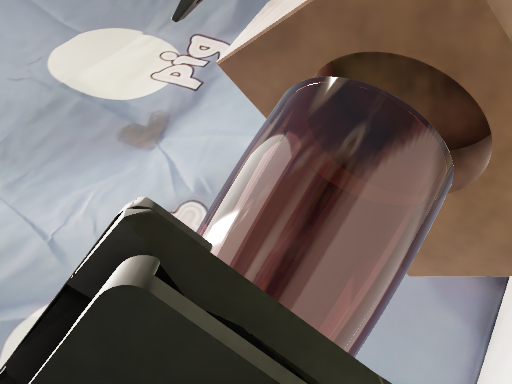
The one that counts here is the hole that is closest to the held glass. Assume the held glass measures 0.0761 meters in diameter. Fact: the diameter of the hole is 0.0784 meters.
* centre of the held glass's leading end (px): (359, 149)
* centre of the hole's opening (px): (390, 132)
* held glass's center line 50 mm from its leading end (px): (301, 246)
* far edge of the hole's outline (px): (362, 180)
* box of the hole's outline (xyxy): [304, 51, 492, 196]
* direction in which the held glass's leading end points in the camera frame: [0.51, -0.75, 0.41]
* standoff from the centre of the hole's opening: 12.5 mm
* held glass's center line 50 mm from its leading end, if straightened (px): (305, 244)
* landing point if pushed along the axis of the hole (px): (371, 128)
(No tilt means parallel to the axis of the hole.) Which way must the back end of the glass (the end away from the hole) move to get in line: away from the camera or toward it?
Toward it
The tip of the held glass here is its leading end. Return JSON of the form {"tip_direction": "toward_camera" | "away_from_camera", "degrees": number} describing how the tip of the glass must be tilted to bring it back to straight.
{"tip_direction": "away_from_camera", "degrees": 4}
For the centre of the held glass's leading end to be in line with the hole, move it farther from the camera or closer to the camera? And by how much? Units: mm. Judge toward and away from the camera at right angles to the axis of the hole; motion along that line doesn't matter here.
closer, 3.3 mm
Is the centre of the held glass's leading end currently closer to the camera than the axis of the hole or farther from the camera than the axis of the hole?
farther
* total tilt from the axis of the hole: 4°
